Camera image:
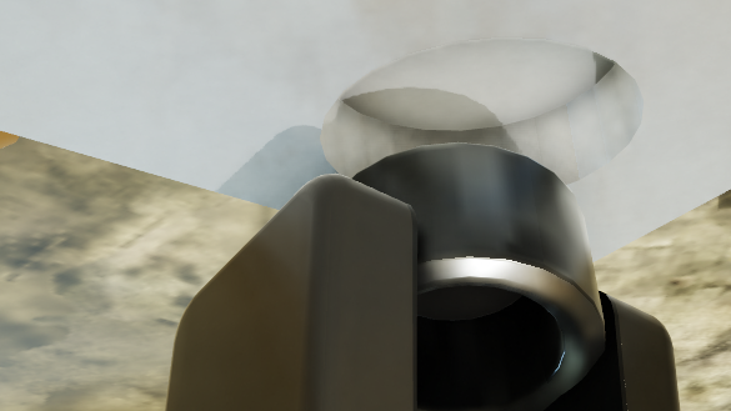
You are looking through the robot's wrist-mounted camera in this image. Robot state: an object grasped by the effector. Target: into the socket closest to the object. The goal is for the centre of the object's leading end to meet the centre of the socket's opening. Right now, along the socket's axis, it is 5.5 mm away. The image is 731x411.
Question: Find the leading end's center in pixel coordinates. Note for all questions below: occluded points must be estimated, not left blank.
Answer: [452, 236]
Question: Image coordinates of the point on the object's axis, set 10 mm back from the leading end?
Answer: [463, 339]
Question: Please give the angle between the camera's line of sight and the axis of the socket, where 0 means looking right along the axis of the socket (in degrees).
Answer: 60°
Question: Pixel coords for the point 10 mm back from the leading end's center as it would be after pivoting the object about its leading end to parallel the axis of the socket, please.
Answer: [468, 361]
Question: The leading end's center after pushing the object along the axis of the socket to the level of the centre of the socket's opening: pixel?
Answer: [444, 173]
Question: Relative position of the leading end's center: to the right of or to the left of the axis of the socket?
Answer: Left
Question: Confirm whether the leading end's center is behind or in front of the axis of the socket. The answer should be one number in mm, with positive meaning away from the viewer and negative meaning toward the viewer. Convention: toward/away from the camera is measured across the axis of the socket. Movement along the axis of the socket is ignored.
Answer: 5.8
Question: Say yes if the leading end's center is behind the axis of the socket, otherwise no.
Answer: Yes
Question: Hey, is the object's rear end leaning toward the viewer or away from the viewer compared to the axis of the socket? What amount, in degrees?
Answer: Toward, 18°
